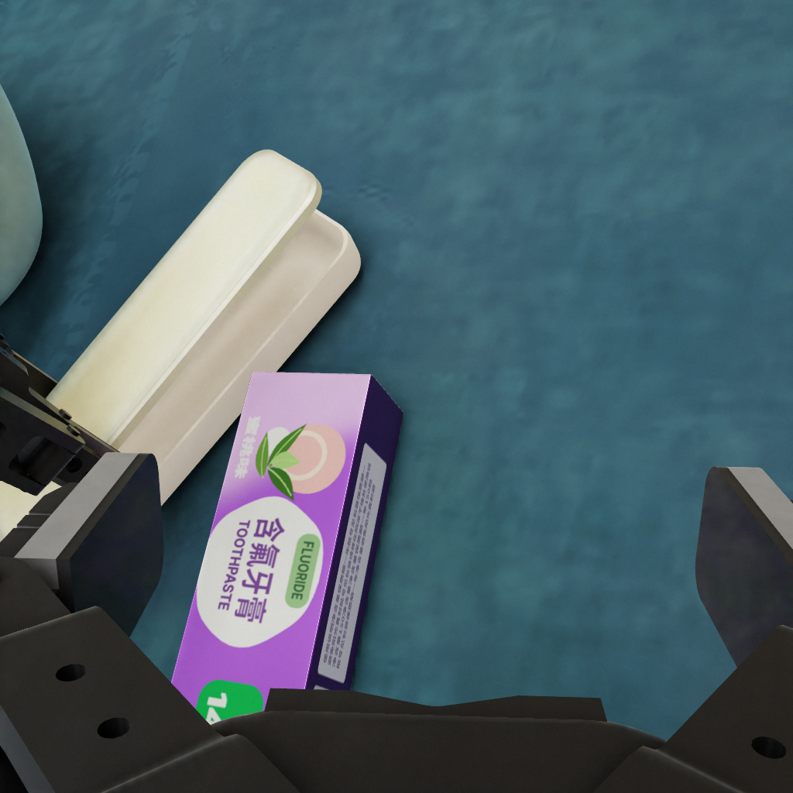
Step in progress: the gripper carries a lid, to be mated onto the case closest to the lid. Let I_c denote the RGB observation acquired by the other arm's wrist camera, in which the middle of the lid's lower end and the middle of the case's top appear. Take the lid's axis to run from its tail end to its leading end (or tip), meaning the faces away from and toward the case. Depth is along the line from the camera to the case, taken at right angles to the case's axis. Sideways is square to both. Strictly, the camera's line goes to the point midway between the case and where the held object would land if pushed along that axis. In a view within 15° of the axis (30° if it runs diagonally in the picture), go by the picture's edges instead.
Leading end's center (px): [148, 348]
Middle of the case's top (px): [182, 375]
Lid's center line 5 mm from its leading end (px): [140, 343]
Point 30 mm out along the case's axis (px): [144, 344]
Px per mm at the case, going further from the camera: 1.7
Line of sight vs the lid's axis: 53 degrees
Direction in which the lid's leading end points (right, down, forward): [0.47, 0.43, 0.77]
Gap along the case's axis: 26 mm
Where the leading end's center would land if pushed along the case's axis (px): [181, 375]
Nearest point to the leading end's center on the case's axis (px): [149, 348]
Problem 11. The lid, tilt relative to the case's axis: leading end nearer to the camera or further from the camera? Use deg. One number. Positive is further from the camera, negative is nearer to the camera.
-8
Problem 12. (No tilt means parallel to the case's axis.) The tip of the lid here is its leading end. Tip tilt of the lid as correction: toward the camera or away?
As correction, the tip should be tilted 8° away from the camera.
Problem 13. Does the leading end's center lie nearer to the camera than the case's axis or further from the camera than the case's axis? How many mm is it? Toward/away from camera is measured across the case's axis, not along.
0 mm
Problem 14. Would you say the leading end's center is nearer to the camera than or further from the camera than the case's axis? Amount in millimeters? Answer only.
0 mm
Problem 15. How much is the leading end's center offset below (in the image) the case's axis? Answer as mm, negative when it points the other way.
0
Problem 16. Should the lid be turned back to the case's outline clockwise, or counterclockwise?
counterclockwise
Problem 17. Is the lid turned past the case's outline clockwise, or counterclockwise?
clockwise
